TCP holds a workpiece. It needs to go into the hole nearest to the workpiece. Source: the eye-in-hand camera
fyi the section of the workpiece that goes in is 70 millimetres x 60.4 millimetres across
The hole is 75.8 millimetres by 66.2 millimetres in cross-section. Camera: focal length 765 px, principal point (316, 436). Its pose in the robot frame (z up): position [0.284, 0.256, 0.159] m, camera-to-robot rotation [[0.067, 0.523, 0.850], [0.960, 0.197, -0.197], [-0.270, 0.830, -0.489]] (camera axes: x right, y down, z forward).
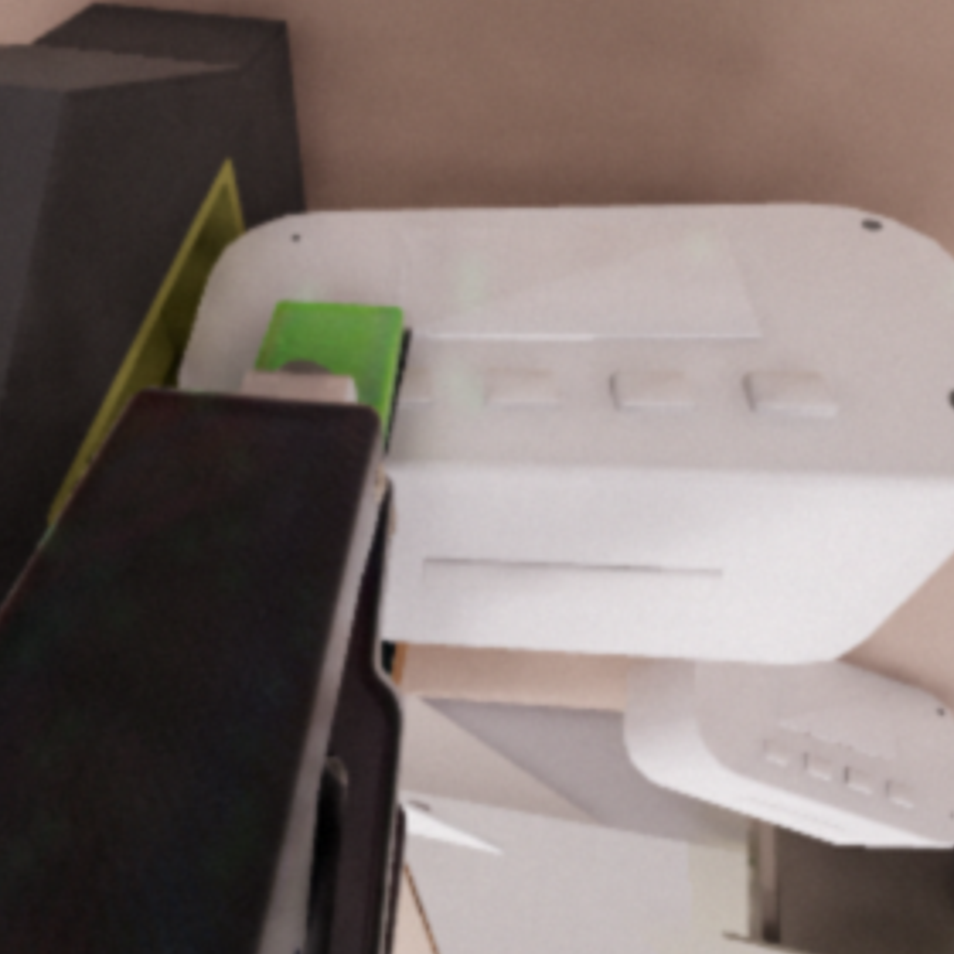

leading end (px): (222, 421)
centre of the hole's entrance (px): (193, 421)
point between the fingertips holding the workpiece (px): (359, 426)
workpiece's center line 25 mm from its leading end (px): (336, 424)
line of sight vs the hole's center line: 69°
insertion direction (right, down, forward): [-0.96, -0.20, 0.20]
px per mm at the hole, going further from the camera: 1.7
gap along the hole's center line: 4.9 mm
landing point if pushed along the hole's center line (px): (200, 417)
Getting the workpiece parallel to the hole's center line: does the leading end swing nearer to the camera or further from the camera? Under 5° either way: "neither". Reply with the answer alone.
neither
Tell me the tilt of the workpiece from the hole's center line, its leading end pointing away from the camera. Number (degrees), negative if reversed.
-4
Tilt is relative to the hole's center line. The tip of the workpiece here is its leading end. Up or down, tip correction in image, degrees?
Up 10°
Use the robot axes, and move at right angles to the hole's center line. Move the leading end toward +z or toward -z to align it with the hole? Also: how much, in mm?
2.8 mm +z
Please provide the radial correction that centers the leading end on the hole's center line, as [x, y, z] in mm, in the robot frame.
[-2.6, 0.0, 2.8]
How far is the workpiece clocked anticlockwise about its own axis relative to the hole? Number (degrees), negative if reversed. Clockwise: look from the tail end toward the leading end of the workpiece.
-9
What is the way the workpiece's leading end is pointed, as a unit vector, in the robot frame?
[0.03, -0.98, 0.18]
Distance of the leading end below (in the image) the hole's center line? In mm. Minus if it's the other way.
-1.2
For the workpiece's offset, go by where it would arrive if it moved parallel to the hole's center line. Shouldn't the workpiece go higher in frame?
No
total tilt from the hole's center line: 11°
